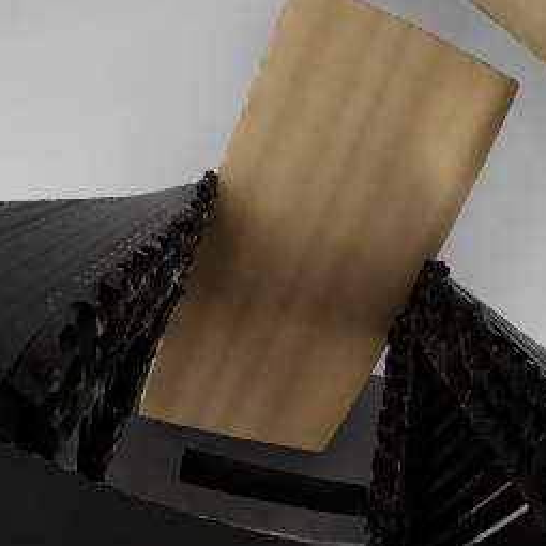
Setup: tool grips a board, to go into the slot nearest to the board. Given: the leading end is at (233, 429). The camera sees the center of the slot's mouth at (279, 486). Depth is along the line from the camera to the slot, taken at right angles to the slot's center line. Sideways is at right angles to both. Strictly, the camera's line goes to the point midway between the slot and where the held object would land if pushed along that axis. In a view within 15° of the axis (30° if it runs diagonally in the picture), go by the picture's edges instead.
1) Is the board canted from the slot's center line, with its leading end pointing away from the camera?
No
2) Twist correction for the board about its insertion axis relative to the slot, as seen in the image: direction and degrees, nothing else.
clockwise 5°
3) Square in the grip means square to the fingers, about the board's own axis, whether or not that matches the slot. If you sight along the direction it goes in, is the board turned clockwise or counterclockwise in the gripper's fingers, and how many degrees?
Counterclockwise, 9 degrees
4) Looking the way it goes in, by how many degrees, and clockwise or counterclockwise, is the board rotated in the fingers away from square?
It's rotated 9° counterclockwise away from square.
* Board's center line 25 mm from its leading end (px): (269, 354)
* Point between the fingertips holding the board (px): (313, 251)
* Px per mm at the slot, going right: 3.9
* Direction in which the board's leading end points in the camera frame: [-0.38, 0.88, 0.28]
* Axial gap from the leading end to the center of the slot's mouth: 0.0094 m
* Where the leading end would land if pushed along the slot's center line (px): (223, 445)
